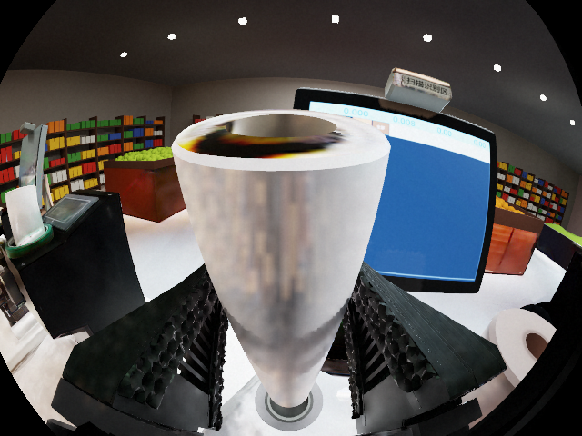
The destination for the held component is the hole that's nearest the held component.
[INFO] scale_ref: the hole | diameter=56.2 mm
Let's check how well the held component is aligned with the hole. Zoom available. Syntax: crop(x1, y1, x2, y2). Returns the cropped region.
crop(240, 330, 340, 430)
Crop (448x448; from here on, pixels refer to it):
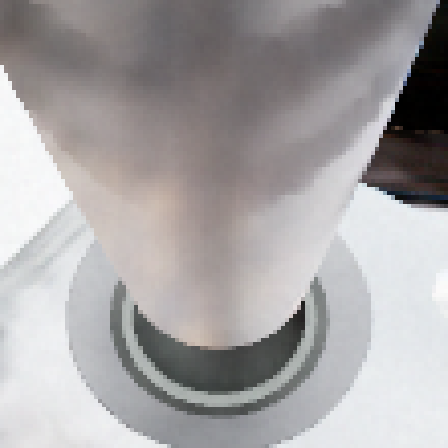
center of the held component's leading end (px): (217, 264)
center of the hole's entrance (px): (219, 319)
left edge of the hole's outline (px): (121, 316)
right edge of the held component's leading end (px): (311, 263)
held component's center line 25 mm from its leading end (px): (217, 249)
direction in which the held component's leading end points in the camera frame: [0.00, 0.81, 0.58]
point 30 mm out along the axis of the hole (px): (218, 324)
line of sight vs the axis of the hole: 2 degrees

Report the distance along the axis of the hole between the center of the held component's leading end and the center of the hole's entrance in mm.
Unclear from nearly end-on: about 0 to 24 mm. A side view would settle it.
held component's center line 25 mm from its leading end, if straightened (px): (217, 263)
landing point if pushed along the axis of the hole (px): (218, 265)
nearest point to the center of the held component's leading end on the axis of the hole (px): (219, 320)

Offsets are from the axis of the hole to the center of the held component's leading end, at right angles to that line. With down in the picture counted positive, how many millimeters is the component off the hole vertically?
-17.6 mm

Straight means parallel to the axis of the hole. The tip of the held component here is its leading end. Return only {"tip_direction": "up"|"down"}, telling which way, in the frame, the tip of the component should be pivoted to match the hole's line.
{"tip_direction": "up"}

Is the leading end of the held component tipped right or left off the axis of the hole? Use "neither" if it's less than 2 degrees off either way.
neither
